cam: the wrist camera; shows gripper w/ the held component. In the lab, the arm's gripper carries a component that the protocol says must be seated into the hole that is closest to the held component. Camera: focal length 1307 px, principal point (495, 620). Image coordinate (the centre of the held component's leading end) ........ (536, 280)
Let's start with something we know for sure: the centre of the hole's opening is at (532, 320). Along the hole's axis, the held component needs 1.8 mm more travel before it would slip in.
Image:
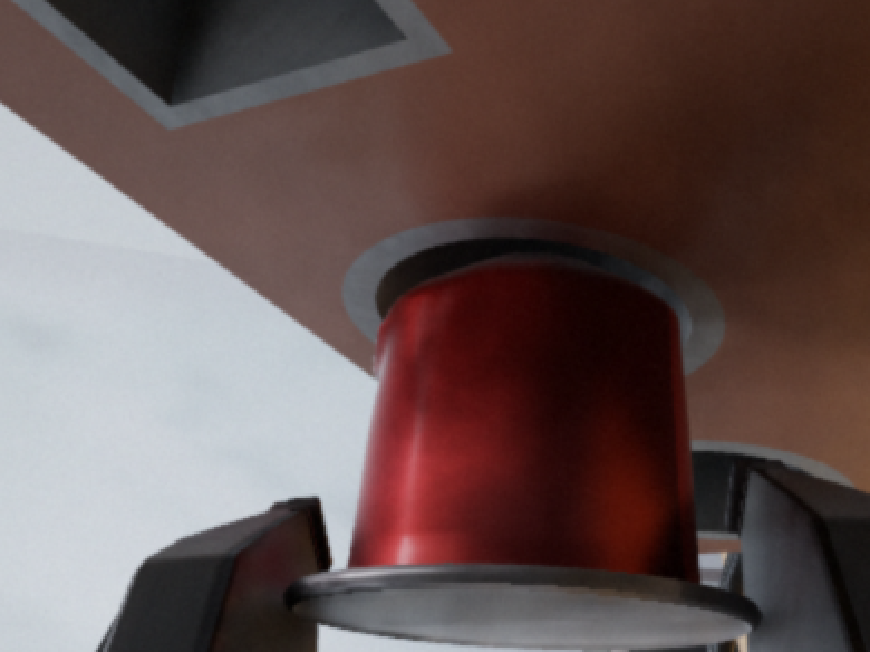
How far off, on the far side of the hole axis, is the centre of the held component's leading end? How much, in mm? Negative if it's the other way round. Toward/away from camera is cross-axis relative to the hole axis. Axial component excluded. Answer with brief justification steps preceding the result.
Leading end at (536, 280), hole at (532, 320)
Gap along the axis ≈ 1.8 mm
Pushed straight in, it lands at (538, 259)
Its miss has a component of 61.4 px closer to the camera
Scale that way ≈ 5.62 px/mm
Offset = 61.4 / 5.62 = 10.9 mm
Answer: -10.9
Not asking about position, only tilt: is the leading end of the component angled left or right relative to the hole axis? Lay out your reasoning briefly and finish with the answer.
Leading end at (536, 280)
20 mm back along its center line: (525, 522)
If it were straight, that would be at (509, 514)
The difference has a component of 16.6 px right
At about 12.78 px/mm, that's 16.6 / 12.78 = 1.3 mm
Its back end leans asin(1.3 / 20) = 4° that way, so its leading end points left
Answer: left
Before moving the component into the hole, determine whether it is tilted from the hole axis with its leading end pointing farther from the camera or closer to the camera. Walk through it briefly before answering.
Leading end at (536, 280)
20 mm back along its center line: (525, 522)
If it were straight, that would be at (509, 514)
The difference has a component of 8.4 px farther from the camera
At about 3.98 px/mm, that's 8.4 / 3.98 = 2.1 mm
Its back end leans asin(2.1 / 20) = 6° that way, so its leading end points closer to the camera
Answer: closer
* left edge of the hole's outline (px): (375, 302)
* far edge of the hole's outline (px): (524, 385)
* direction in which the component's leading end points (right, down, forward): [0.05, -0.99, 0.13]
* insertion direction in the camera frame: [0.11, -0.97, 0.23]
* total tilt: 7 deg
